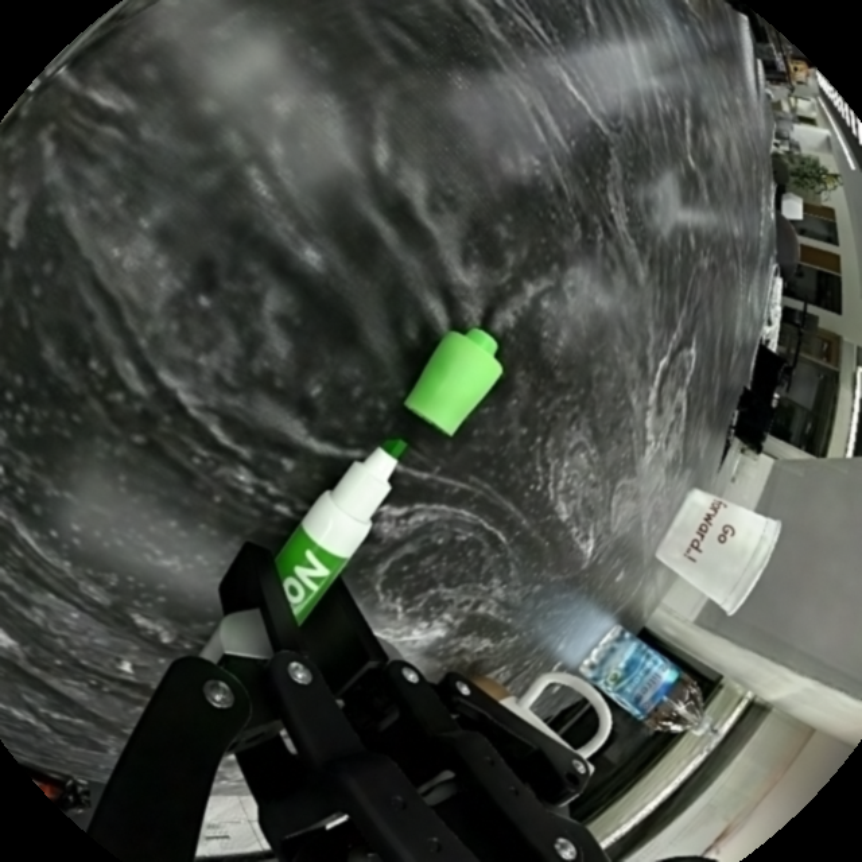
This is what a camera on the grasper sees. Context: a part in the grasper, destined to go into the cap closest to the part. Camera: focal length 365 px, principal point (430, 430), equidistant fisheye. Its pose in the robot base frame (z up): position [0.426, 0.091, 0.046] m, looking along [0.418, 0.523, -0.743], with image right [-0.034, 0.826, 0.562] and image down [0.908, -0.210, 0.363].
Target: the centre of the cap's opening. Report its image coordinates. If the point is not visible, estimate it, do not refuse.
(427, 420)

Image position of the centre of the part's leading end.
(401, 439)

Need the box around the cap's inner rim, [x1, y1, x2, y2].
[407, 406, 446, 433]

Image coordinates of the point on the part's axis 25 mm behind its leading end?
(346, 514)

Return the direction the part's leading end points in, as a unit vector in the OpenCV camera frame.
[0.59, -0.80, 0.06]

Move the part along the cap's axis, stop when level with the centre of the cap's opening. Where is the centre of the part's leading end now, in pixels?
(419, 414)

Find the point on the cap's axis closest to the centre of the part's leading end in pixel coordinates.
(409, 445)

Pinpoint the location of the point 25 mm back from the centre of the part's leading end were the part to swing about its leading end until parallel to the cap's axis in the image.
(349, 515)

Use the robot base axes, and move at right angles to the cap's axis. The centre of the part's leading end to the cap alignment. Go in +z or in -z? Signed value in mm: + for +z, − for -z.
0

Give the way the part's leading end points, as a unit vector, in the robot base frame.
[-0.73, 0.69, 0.00]

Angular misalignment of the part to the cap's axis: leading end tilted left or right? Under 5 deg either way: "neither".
neither

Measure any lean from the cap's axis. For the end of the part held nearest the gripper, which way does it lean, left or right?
left

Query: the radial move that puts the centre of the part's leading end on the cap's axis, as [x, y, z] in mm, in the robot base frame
[2.1, 2.4, 0.4]
